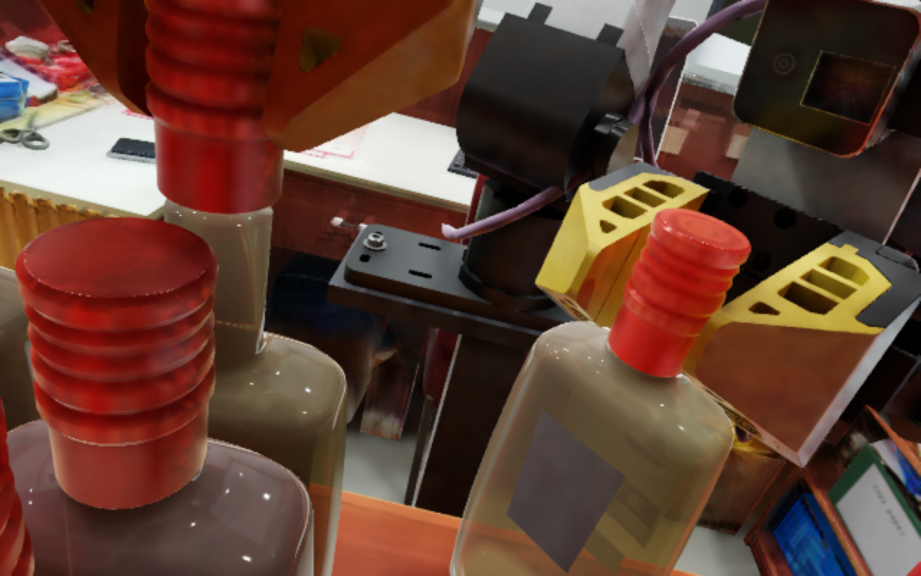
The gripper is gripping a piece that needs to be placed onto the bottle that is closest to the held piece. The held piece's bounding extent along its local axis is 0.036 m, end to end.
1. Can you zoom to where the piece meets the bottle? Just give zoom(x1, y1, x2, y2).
zoom(0, 0, 380, 380)
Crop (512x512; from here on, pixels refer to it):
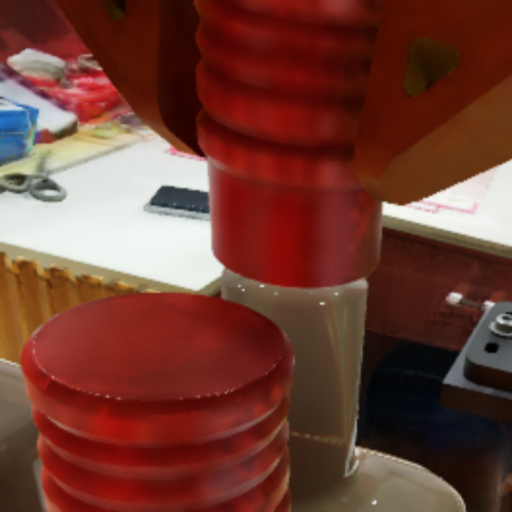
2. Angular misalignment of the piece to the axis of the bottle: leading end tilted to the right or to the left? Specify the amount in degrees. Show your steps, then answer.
Leading end at (298, 254)
30 mm back along its center line: (301, 15)
If it were straight, that would be at (306, 14)
The difference has a component of 4.6 px to the left
At about 9.53 px/mm, that's 4.6 / 9.53 = 0.5 mm
Its top leans asin(0.5 / 30) = 1° that way, so its leading end points to the right
Final answer: Right, 1°
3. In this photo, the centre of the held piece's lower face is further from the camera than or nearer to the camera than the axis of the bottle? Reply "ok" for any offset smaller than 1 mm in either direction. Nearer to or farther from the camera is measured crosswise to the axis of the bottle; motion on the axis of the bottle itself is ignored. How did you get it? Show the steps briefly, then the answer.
Leading end at (298, 254), bottle at (296, 278)
Gap along the axis ≈ 3.6 mm
Pushed straight on, it lands at (297, 279)
Its miss has a component of 0.7 px nearer to the camera
Scale that way ≈ 3.17 px/mm
Offset = 0.7 / 3.17 = 0.2 mm
Final answer: ok
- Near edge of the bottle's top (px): (295, 310)
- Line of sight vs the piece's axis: 64°
